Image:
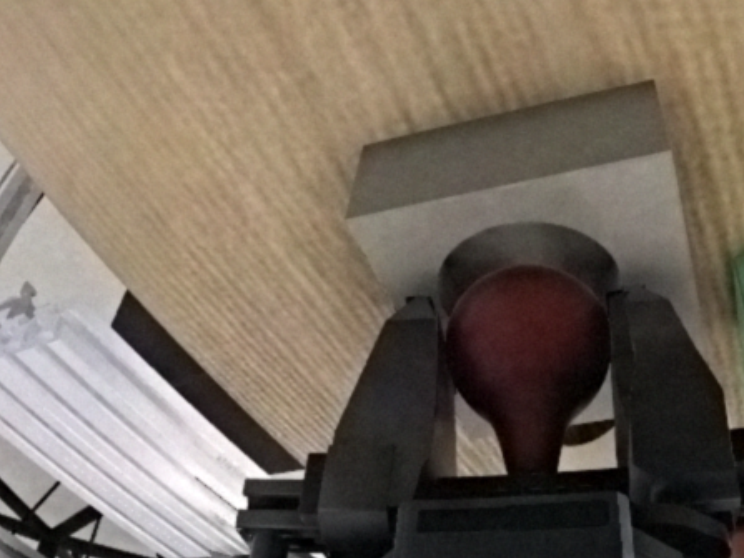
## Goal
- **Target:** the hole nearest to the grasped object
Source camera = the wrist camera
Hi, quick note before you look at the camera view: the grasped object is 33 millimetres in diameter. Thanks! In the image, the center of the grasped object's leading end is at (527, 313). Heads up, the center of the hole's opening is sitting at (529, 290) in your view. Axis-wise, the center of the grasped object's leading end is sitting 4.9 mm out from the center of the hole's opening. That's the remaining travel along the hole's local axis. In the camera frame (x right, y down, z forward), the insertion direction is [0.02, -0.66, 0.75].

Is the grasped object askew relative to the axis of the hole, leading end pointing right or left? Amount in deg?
1° left
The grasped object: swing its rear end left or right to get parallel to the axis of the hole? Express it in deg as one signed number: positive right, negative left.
-1
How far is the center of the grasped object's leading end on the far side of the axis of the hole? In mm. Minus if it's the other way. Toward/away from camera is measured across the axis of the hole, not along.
1.8
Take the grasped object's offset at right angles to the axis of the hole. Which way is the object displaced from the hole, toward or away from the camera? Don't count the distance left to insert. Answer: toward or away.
away
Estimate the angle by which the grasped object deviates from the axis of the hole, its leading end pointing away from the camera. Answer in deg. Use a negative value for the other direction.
3
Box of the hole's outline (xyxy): [436, 221, 621, 348]
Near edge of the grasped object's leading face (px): (527, 260)
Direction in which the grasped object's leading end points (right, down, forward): [0.00, -0.61, 0.79]
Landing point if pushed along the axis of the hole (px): (527, 296)
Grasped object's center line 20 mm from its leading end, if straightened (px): (527, 392)
